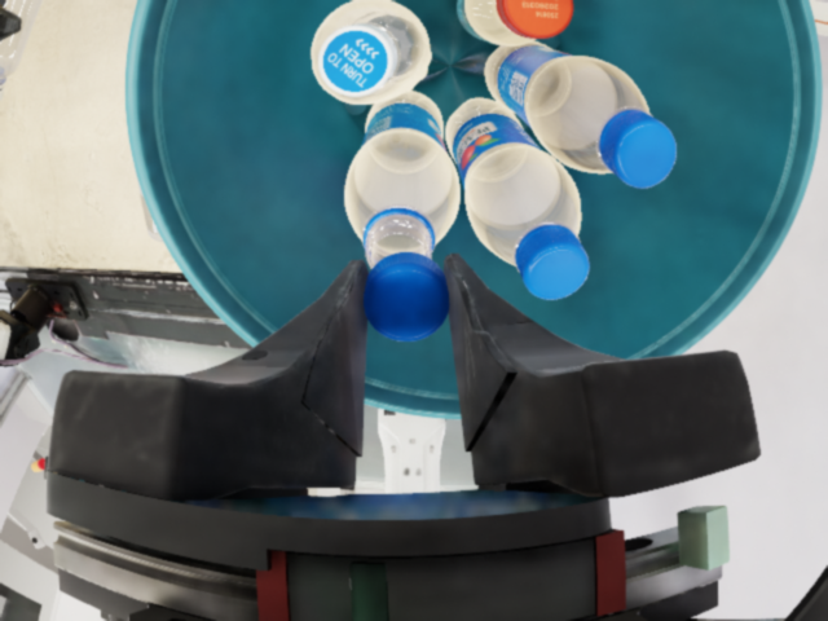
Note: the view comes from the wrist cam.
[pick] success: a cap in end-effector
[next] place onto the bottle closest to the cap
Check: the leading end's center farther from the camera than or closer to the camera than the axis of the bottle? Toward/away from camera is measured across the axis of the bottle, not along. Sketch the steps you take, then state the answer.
Leading end at [406, 290], bottle at [398, 258]
Gap along the axis ≈ 18.0 mm
Pushed straight on, it lands at [406, 263]
Its miss has a component of 4.9 px farther from the camera
Scale that way ≈ 2.07 px/mm
Offset = 4.9 / 2.07 = 2.4 mm
Answer: farther
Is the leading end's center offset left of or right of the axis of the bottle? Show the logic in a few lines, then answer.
Leading end at [406, 290], bottle at [398, 258]
Gap along the axis ≈ 18.0 mm
Pushed straight on, it lands at [406, 263]
Its miss has a component of 8.8 px right
Scale that way ≈ 2.49 px/mm
Offset = 8.8 / 2.49 = 3.5 mm
Answer: right
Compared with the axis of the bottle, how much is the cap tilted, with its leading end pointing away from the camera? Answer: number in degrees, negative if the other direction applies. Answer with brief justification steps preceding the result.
If it were straight, the cap would be seen about 38° from end-on
It's seen about 24° from end-on
Its tail end leans 38 - 24 = 14° closer to the camera, so its leading end points farther from the camera
Answer: 14
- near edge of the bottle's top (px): [398, 231]
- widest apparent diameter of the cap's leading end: 83 px
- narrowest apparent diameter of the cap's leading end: 75 px
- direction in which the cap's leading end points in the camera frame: [-0.02, -0.46, 0.89]
